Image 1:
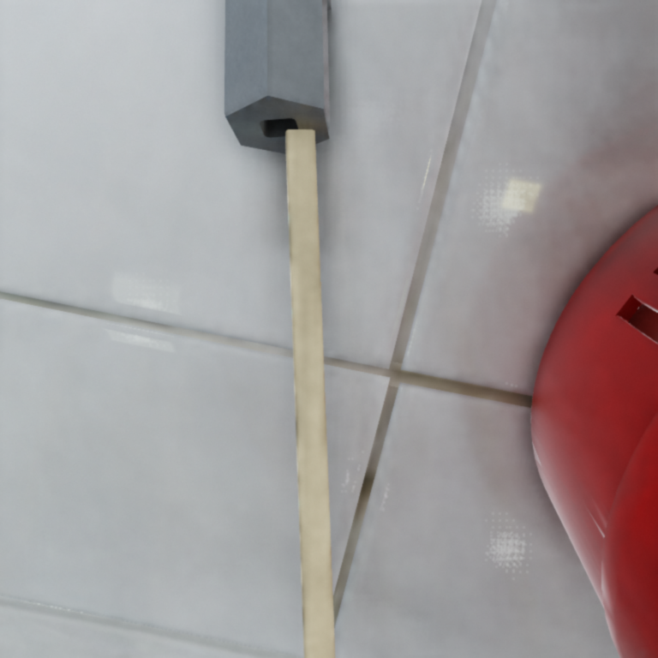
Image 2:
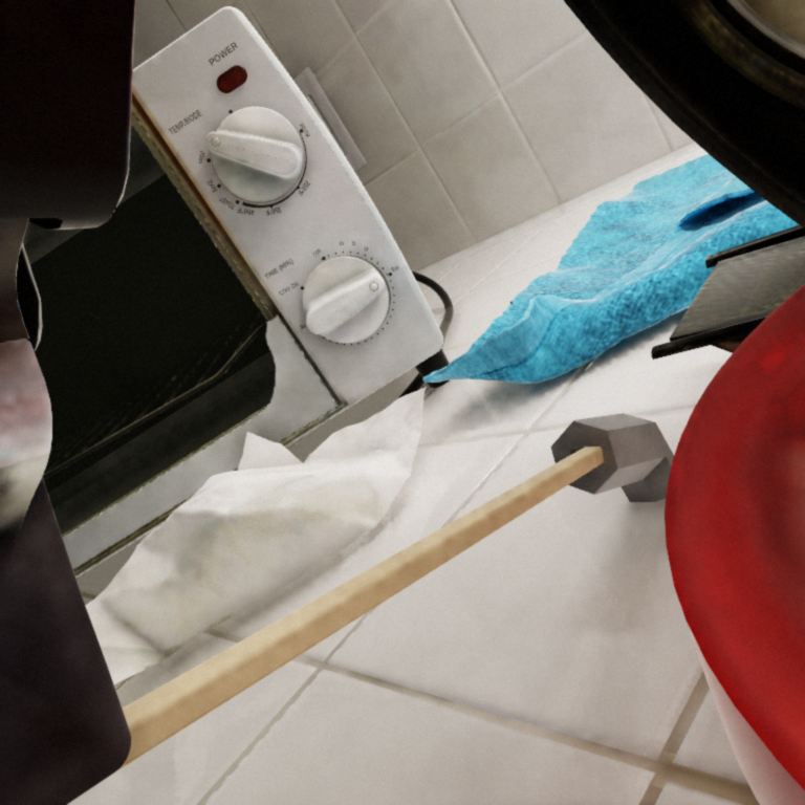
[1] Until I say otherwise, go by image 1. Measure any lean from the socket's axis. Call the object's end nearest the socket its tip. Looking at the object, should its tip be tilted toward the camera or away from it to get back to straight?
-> away
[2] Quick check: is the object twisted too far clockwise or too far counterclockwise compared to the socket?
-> clockwise
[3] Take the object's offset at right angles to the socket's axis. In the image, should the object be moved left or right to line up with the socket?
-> Left
